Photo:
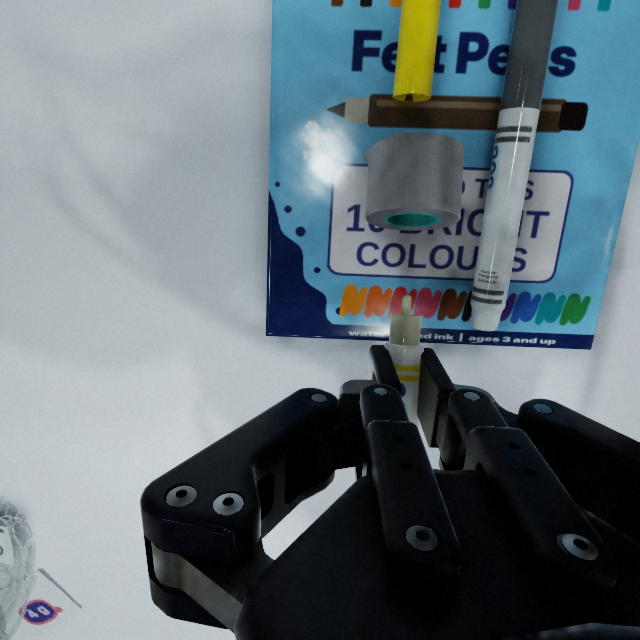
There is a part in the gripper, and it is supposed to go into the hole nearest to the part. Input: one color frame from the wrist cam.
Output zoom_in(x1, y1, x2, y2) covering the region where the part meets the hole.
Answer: zoom_in(210, 170, 490, 450)
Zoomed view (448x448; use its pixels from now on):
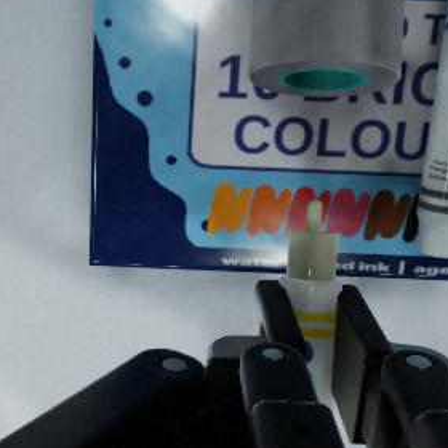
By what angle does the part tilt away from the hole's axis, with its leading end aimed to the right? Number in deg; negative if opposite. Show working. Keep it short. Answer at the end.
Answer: Leading end at (315, 199)
30 mm back along its center line: (307, 323)
If it were straight, that would be at (308, 325)
The difference has a component of 1.4 px to the left
At about 4.26 px/mm, that's 1.4 / 4.26 = 0.3 mm
Its rear end leans asin(0.3 / 30) = 1° that way, so its leading end points to the right
Final answer: +1
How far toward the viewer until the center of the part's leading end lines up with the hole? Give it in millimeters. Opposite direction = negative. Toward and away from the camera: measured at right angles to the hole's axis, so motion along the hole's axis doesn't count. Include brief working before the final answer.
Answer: Leading end at (315, 199), hole at (322, 80)
Gap along the axis ≈ 27.6 mm
Pushed straight in, it lands at (321, 83)
Its miss has a component of 3.4 px away from the viewer
Scale that way ≈ 1.05 px/mm
Offset = 3.4 / 1.05 = 3.2 mm
Final answer: +3.2
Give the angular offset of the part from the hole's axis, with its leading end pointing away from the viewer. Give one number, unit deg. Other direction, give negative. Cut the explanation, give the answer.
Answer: -4
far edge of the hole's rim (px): (322, 89)
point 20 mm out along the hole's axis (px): (318, 165)
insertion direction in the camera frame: [0.06, -1.00, 0.01]
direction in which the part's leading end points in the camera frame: [0.05, -1.00, -0.06]
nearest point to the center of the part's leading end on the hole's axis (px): (316, 198)
